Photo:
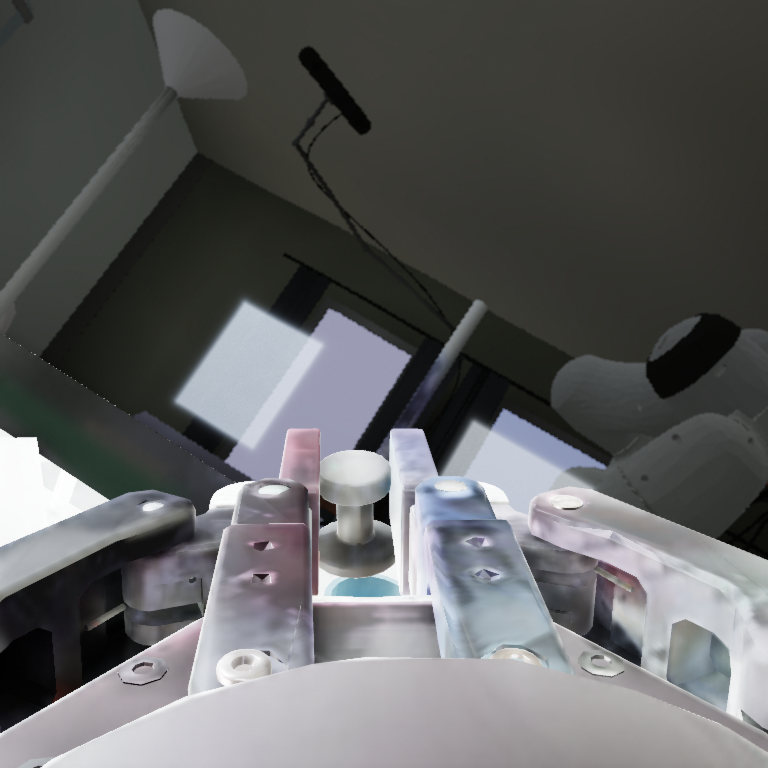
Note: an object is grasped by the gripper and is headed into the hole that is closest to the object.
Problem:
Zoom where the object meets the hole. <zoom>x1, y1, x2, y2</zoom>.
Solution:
<zoom>190, 420, 520, 750</zoom>
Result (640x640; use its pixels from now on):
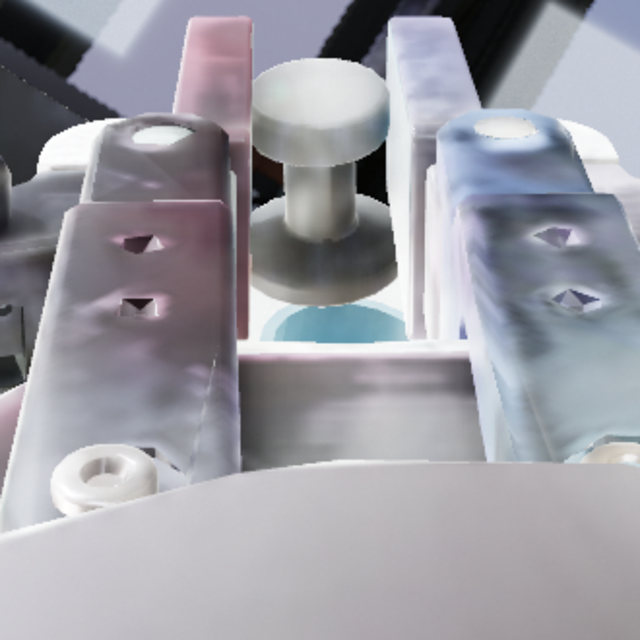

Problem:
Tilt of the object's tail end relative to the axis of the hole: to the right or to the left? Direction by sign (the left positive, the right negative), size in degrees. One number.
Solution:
11

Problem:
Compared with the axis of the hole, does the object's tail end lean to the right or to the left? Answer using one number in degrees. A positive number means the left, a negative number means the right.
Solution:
11

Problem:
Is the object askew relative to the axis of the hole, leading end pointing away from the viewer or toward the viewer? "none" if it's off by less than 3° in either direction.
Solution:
none

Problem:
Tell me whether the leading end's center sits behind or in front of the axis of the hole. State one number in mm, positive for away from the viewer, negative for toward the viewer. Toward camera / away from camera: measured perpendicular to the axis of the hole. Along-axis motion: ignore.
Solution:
-4.5

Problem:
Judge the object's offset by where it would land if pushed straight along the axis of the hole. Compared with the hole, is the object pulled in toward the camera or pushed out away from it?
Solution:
Pulled in

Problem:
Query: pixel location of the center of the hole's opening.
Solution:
(356, 356)

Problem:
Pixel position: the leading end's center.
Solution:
(322, 257)

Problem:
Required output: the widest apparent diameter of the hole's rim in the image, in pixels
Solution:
170

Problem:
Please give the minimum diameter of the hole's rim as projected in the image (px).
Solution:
106

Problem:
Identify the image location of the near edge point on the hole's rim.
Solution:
(345, 411)

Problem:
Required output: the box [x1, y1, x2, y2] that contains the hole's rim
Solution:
[272, 303, 439, 414]

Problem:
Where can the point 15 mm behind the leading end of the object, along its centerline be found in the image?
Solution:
(318, 145)

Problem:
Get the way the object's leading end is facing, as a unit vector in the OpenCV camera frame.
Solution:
[0.01, 0.92, 0.39]

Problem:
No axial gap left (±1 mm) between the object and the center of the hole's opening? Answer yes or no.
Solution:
No

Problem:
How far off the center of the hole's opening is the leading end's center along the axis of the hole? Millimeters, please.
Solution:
15.7 mm

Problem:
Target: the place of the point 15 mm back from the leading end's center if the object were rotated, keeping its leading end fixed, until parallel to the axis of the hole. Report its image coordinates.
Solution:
(346, 146)

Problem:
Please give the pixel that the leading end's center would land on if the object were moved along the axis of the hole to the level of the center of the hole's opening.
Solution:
(299, 367)

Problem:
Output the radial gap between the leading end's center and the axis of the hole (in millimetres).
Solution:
7.9
